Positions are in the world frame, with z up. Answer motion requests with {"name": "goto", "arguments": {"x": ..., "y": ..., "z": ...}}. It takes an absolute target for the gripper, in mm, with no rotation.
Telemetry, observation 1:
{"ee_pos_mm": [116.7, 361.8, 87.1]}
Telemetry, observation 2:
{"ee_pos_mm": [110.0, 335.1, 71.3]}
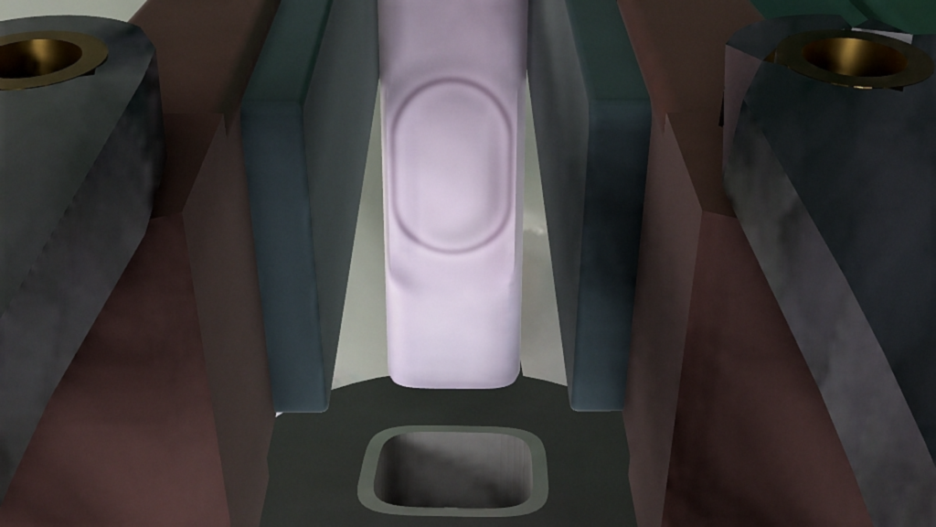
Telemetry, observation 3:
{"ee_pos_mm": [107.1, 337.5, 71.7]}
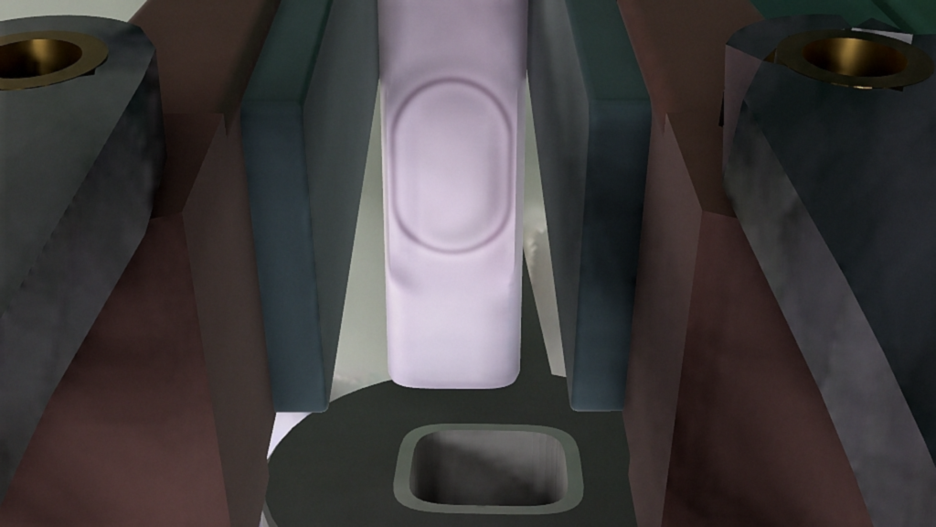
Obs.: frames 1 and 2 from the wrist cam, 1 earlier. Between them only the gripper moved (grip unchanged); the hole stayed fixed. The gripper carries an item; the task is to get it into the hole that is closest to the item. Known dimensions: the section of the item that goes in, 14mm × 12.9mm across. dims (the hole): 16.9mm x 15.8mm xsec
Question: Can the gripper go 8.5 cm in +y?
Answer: {"name": "goto", "arguments": {"x": 107.1, "y": 422.5, "z": 71.7}}

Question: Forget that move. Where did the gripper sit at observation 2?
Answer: [110.0, 335.1, 71.3]
